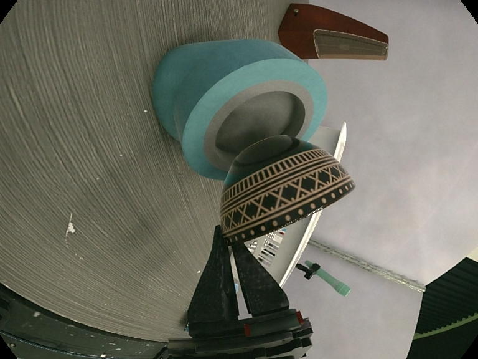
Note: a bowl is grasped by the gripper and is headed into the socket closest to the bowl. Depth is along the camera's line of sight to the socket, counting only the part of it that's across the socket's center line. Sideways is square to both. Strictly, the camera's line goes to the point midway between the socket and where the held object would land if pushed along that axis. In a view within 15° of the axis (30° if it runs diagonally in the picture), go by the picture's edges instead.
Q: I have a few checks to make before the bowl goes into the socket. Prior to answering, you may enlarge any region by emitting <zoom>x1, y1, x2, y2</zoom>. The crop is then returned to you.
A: <zoom>180, 70, 380, 270</zoom>
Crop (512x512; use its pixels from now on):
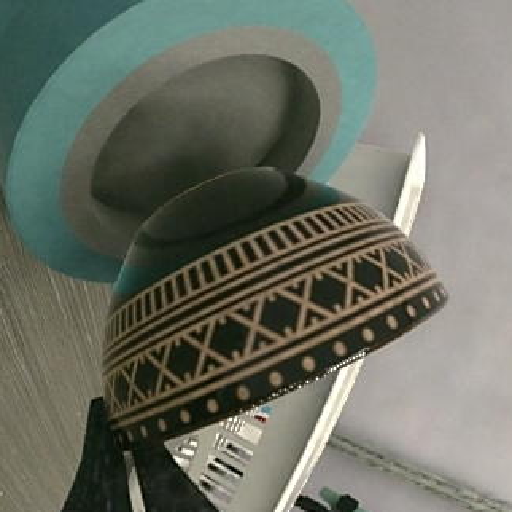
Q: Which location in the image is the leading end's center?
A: (209, 209)
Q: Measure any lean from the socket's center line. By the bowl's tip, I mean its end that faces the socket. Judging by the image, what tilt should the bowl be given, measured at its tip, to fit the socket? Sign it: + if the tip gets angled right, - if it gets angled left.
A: -5°
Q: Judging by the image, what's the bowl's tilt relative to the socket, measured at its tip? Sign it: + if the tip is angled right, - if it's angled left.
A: 5°
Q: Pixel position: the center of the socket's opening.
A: (213, 162)
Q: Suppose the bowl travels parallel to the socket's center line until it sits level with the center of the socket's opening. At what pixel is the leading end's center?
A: (198, 192)
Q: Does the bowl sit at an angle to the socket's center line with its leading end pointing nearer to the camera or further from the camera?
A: Nearer
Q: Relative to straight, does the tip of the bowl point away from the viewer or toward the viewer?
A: toward
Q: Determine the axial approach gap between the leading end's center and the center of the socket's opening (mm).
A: 8.2
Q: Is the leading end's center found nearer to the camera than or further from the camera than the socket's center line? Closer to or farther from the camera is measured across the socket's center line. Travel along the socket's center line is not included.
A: Further
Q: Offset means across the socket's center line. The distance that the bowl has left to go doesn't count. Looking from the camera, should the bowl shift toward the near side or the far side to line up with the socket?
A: Near side
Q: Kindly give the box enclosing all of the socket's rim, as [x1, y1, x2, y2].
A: [90, 54, 319, 244]
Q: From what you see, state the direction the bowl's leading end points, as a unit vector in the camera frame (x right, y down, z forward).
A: [-0.38, -0.90, 0.23]
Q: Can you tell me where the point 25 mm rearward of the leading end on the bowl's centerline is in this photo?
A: (240, 277)
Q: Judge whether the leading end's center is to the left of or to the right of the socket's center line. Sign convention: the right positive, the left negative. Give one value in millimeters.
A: -9.4
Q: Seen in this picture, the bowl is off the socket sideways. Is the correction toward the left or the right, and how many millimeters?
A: Toward the right, 9.4 mm
